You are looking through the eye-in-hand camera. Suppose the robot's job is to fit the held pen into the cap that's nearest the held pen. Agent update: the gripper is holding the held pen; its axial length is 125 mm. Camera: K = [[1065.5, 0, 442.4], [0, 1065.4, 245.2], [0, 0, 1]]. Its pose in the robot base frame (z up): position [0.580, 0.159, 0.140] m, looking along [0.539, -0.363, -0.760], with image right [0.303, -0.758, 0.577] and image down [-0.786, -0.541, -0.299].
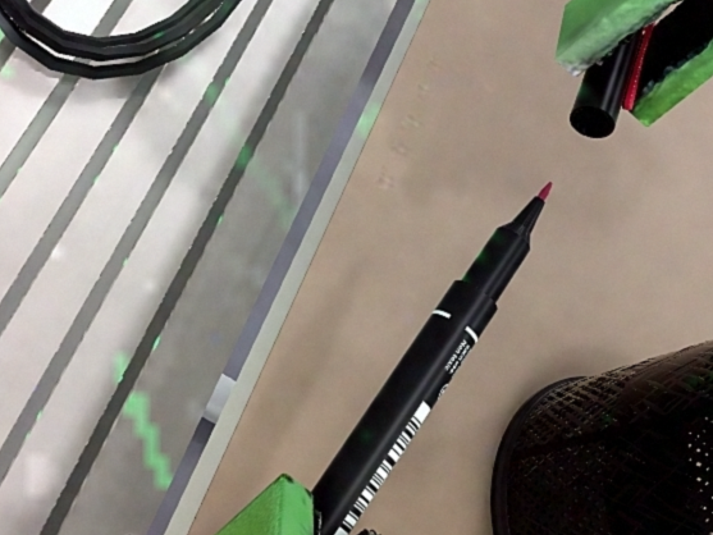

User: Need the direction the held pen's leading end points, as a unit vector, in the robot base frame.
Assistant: [0.95, -0.11, 0.30]
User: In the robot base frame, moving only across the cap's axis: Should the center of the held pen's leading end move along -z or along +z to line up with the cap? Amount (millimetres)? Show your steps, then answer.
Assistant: Move right ≈ 4.4 mm, along [0.00, -0.85, 0.52]
Move to the far side ≈ 5.1 mm, along [0.01, -0.52, -0.85]
z: 4.4 × 0.52 + 5.1 × -0.85 = -2.0 mm
Answer: -z, 2.0 mm
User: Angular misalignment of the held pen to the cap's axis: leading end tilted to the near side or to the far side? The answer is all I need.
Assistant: Near side
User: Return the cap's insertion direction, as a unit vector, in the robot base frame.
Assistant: [1.00, 0.00, 0.01]
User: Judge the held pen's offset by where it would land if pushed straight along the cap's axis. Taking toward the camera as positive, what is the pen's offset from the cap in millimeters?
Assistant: 5.1 mm
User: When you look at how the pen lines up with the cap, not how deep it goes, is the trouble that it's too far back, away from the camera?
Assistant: No
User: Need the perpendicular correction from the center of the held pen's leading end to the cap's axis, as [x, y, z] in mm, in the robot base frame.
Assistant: [0.0, -6.4, -2.1]
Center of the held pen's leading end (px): (551, 182)
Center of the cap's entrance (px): (592, 122)
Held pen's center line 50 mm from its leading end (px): (425, 370)
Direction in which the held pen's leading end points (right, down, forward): [0.54, -0.78, 0.32]
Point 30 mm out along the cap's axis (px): (559, 223)
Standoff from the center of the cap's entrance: 24.0 mm
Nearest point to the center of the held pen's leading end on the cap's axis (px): (566, 202)
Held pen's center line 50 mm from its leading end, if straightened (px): (485, 380)
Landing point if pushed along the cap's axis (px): (578, 102)
